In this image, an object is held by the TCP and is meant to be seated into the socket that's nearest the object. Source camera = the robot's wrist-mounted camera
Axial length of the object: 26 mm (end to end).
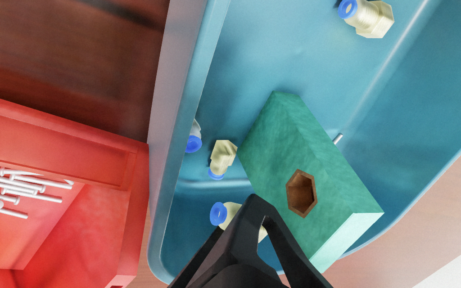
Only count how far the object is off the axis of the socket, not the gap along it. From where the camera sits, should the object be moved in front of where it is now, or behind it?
in front
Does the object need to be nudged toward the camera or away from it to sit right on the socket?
Toward it
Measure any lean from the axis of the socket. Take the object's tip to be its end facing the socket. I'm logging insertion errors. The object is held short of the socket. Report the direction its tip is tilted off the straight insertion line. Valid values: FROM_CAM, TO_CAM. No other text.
FROM_CAM
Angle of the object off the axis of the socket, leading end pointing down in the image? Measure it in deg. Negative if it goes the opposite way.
11.5
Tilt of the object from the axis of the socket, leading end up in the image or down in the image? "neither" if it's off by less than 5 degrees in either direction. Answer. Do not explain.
down
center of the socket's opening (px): [300, 193]
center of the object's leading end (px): [260, 223]
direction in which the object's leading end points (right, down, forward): [0.81, 0.28, 0.51]
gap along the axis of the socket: 19.5 mm
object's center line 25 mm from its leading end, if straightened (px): [215, 225]
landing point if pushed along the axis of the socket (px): [291, 222]
